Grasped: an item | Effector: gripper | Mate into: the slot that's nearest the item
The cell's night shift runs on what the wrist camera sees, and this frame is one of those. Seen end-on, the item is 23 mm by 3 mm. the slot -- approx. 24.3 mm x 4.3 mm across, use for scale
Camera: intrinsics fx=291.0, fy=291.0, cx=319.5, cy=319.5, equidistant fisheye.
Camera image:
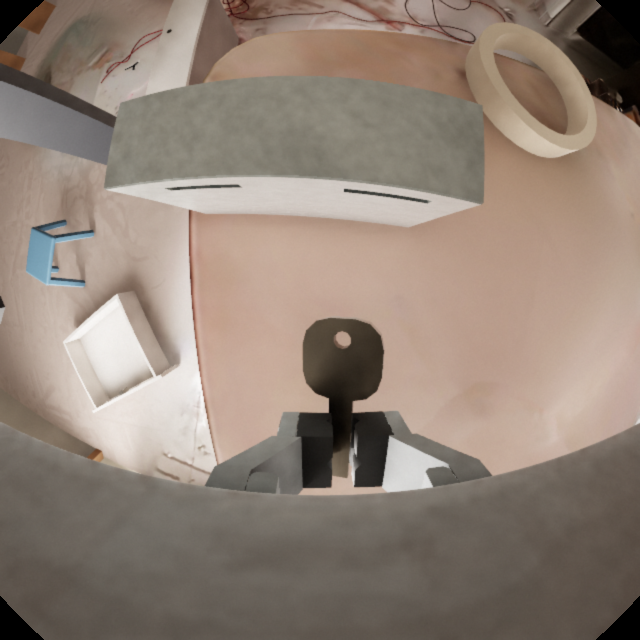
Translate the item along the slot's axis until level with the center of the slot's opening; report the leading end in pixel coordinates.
[355, 190]
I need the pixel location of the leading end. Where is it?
[343, 317]
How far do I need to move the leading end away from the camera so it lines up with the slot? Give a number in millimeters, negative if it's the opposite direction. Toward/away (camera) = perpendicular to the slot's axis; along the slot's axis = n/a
3
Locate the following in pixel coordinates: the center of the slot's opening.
[388, 195]
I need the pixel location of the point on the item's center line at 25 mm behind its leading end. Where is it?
[341, 400]
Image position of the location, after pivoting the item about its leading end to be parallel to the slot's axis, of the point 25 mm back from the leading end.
[334, 398]
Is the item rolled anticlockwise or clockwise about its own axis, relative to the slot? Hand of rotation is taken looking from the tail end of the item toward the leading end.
Anticlockwise
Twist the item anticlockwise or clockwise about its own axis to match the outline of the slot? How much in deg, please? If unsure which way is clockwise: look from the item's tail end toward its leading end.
14° clockwise
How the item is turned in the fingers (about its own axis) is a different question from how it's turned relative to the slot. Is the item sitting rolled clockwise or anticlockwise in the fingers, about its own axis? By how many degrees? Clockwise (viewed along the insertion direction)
17° anticlockwise
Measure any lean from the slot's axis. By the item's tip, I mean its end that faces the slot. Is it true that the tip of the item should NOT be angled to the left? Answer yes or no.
yes
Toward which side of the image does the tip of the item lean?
Left
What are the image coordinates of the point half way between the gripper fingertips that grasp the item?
[339, 429]
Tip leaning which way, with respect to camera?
Away from the camera.
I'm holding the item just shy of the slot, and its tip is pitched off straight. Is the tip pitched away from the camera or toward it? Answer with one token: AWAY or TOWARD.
AWAY
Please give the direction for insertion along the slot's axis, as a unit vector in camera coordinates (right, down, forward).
[0.09, -0.97, -0.23]
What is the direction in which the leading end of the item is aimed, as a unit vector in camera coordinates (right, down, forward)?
[0.01, -0.98, -0.18]
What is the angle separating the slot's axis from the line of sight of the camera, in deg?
78
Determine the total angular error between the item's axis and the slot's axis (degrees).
5
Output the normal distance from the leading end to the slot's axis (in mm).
9
